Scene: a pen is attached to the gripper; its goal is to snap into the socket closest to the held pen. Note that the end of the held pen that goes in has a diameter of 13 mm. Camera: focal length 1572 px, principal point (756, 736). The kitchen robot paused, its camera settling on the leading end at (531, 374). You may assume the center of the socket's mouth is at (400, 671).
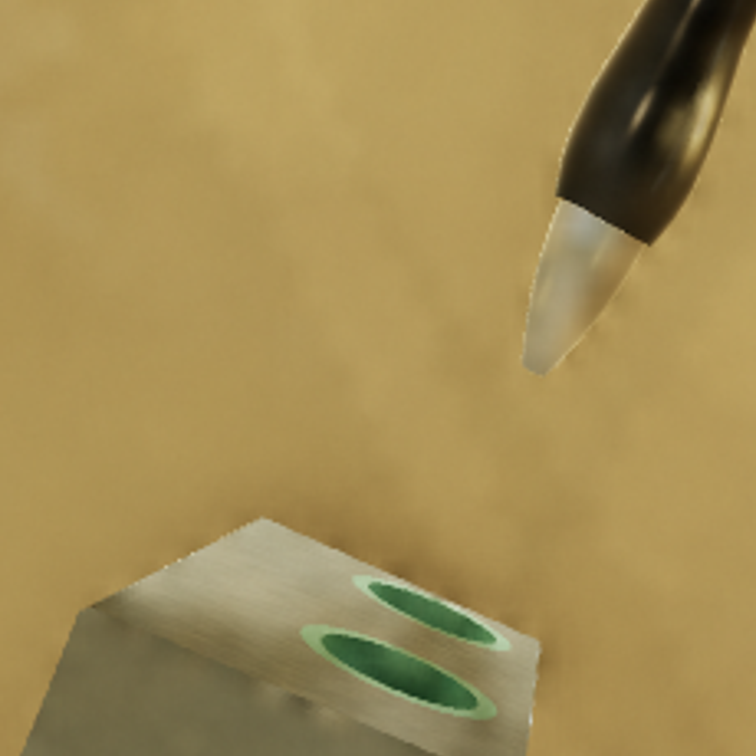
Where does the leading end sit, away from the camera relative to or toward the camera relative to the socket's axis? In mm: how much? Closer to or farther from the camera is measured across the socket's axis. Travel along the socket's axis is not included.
away, 6.5 mm
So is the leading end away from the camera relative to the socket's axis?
yes
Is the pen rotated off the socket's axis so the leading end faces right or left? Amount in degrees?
left, 1°
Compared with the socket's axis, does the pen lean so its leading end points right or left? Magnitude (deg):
left, 1°
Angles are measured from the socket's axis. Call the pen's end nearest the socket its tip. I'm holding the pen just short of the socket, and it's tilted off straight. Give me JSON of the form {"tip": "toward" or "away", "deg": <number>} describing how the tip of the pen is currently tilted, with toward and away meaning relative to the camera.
{"tip": "away", "deg": 3}
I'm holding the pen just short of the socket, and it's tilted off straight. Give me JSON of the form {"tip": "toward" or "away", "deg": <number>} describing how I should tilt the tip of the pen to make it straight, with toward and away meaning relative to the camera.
{"tip": "toward", "deg": 3}
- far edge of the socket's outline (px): (407, 655)
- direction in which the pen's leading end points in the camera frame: [-0.46, 0.87, 0.20]
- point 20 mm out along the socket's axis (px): (479, 495)
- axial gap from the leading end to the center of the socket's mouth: 33.1 mm
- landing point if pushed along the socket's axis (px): (405, 658)
